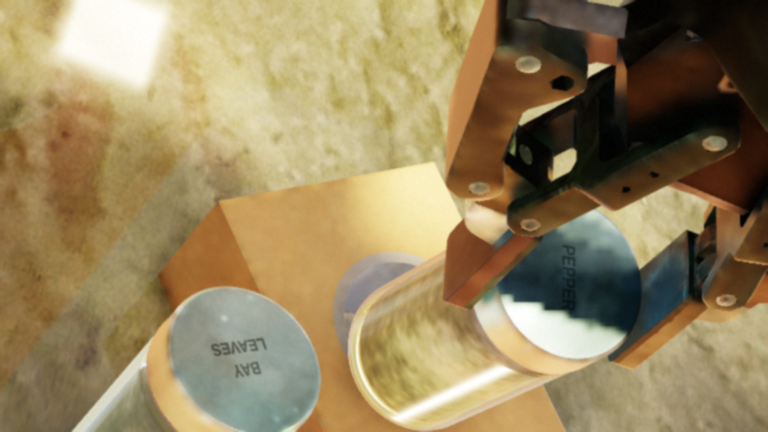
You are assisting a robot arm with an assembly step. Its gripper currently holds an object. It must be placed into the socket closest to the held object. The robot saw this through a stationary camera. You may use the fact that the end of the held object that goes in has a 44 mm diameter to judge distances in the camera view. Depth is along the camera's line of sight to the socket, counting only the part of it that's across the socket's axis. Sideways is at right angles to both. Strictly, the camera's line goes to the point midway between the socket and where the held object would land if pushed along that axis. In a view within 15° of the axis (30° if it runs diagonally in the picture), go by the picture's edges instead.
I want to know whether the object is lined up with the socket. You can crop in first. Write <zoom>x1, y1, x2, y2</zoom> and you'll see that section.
<zoom>310, 32, 710, 432</zoom>
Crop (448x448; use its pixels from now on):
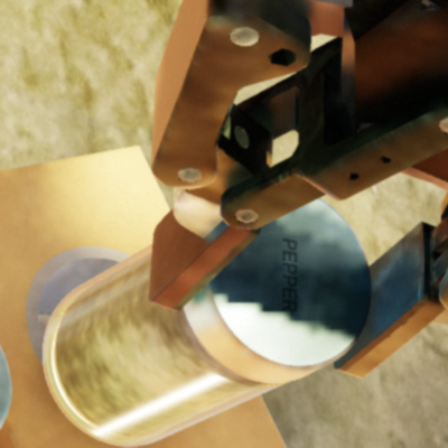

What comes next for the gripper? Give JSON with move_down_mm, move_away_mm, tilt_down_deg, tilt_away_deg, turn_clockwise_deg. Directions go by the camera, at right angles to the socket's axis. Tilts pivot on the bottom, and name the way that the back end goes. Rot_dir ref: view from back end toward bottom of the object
{"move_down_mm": -5.2, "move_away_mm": 17.5, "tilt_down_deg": -8, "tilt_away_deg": 13, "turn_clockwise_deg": 0}

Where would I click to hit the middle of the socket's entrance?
[117, 335]

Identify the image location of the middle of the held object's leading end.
[116, 363]

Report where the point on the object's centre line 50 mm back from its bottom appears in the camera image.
[206, 318]

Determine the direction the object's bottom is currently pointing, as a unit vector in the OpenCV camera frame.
[-0.42, 0.27, 0.87]

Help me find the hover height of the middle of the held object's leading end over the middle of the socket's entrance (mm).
12 mm

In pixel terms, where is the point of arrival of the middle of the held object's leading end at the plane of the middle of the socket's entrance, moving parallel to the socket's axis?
[95, 385]
